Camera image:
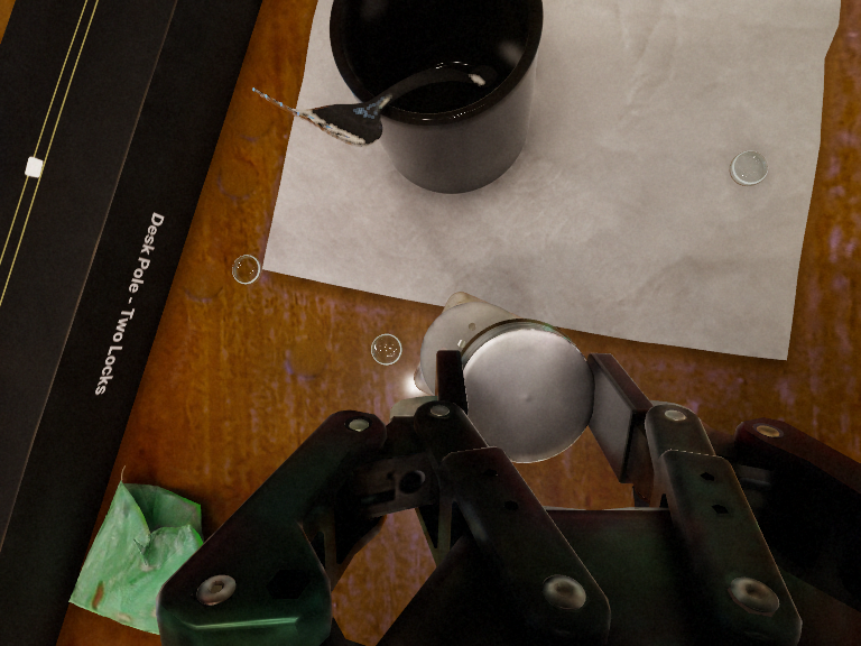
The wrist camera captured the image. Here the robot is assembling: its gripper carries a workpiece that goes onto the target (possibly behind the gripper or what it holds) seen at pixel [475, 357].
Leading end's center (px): (518, 385)
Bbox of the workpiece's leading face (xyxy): [450, 318, 587, 450]
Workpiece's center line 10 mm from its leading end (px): (524, 395)
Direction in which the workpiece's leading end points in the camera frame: [-0.02, -0.17, 0.99]
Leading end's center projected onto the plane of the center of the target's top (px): (517, 382)
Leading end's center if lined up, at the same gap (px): (473, 357)
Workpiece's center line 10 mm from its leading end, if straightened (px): (520, 387)

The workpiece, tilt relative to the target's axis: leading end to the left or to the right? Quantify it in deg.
Left, 8°

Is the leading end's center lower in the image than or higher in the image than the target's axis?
Lower

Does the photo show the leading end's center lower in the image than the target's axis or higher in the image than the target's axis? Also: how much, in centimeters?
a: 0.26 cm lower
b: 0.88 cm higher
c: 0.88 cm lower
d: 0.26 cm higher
c

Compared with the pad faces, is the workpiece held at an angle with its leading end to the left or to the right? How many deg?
0°

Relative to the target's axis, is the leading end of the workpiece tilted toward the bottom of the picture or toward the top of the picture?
Up
